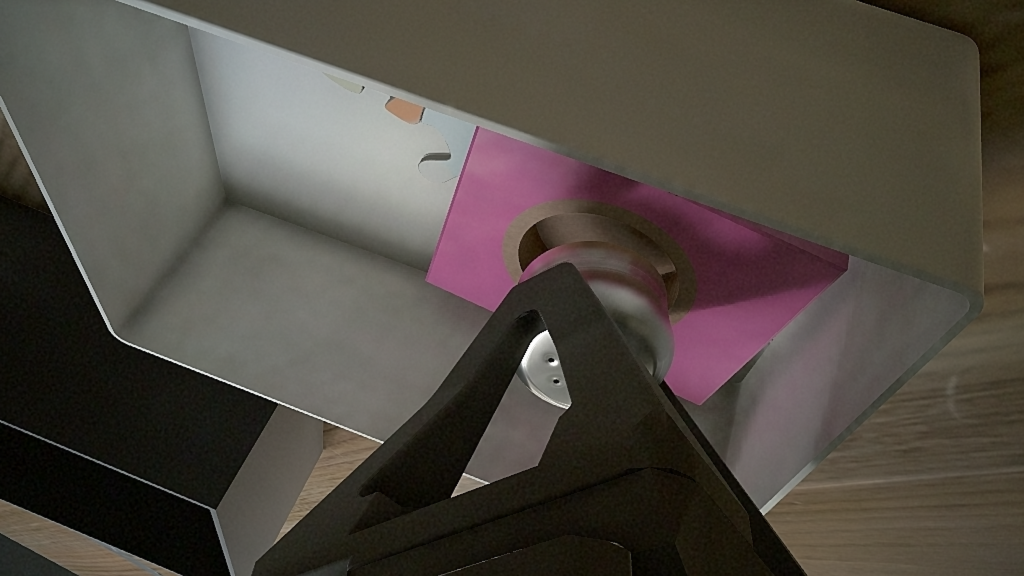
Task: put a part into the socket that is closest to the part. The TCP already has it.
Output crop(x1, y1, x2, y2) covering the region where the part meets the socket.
crop(490, 170, 760, 440)
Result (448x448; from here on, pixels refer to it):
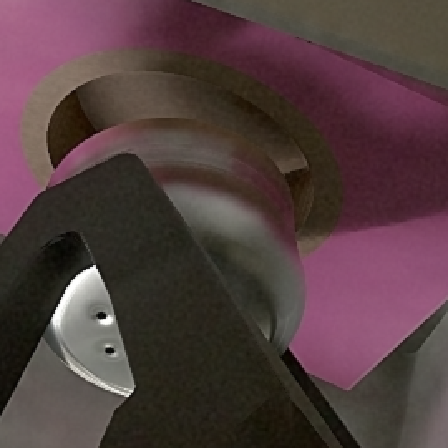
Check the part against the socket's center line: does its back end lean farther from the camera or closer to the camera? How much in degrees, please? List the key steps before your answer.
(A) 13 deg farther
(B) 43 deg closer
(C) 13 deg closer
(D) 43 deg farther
If it were straight, the part would be seen about 53° from end-on
It's seen about 40° from end-on
Its back end leans 53 - 40 = 13° closer to the camera, so its leading end points farther from the camera
Final answer: C
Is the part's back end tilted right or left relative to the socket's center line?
Right
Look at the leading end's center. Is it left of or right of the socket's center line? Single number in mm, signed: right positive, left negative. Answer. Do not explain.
0.9
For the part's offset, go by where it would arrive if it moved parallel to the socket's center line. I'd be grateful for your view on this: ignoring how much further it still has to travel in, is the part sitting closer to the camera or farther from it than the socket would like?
farther
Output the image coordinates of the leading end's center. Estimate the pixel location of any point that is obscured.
(166, 217)
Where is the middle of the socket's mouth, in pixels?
(176, 171)
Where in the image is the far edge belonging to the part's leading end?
(142, 305)
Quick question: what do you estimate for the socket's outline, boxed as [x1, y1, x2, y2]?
[46, 71, 312, 258]
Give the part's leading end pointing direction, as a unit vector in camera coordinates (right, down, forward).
[0.08, -0.64, 0.77]
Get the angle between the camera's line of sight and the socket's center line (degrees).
51 deg
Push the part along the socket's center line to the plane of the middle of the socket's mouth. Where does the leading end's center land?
(180, 180)
